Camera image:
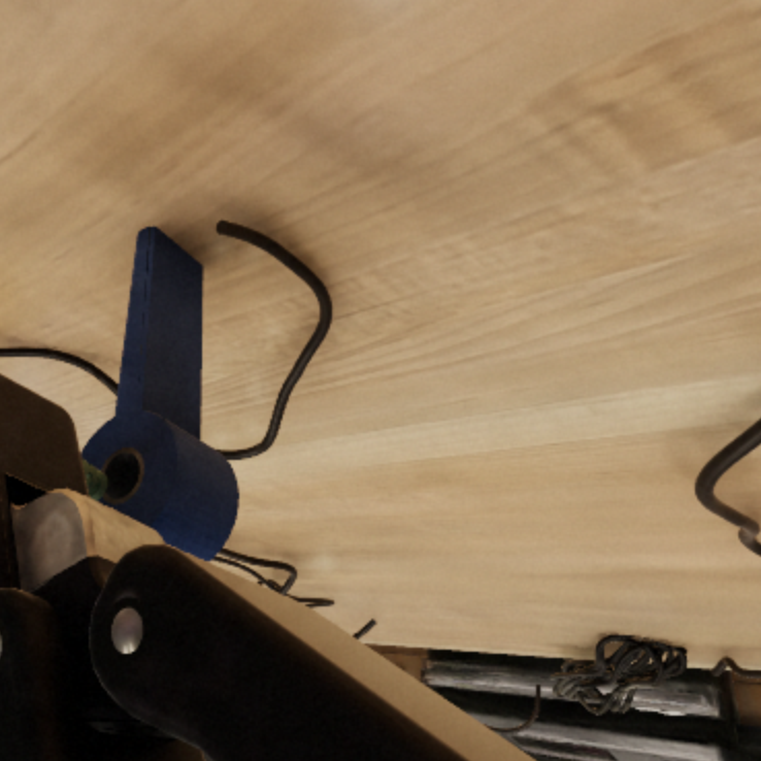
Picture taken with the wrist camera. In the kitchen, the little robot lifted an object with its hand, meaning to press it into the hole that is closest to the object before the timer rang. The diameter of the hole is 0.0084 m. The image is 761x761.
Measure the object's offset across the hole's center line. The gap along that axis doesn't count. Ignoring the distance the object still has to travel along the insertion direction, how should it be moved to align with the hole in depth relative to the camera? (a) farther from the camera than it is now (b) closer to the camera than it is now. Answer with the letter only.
b
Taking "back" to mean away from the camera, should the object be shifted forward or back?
forward
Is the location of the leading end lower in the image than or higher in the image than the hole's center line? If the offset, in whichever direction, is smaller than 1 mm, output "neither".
Lower
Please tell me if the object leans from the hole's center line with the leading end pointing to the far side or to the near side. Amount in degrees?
8° to the near side
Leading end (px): (96, 488)
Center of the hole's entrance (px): (121, 475)
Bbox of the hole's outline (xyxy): [102, 452, 139, 498]
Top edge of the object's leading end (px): (104, 474)
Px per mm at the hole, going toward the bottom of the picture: 5.8
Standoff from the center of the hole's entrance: 2.4 mm
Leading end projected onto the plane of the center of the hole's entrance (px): (105, 492)
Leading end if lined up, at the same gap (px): (112, 470)
